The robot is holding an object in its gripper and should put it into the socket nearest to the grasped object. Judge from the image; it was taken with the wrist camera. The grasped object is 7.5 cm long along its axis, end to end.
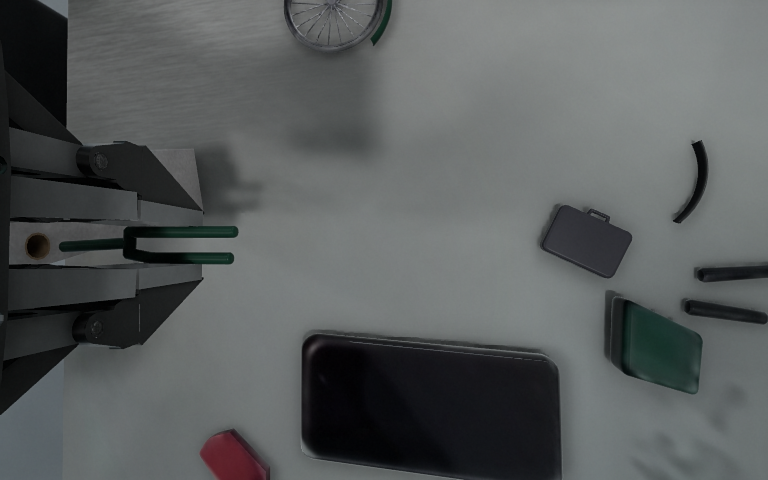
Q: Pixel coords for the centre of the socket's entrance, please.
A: (37, 246)
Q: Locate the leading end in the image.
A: (62, 246)
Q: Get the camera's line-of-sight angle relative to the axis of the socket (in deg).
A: 40.6°
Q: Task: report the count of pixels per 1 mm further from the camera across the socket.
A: 2.5
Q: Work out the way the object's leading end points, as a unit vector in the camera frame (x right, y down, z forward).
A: [-0.99, 0.01, 0.16]
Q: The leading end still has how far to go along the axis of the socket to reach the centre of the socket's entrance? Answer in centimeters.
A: 1.31 cm
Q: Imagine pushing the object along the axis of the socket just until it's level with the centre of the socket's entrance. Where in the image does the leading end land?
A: (34, 247)
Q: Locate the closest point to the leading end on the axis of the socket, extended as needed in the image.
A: (66, 245)
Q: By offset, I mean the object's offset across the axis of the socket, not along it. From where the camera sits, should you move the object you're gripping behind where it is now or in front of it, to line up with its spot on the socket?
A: Behind
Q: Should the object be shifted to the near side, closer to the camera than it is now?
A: No
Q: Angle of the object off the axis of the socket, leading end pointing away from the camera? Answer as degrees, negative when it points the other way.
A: 1.1
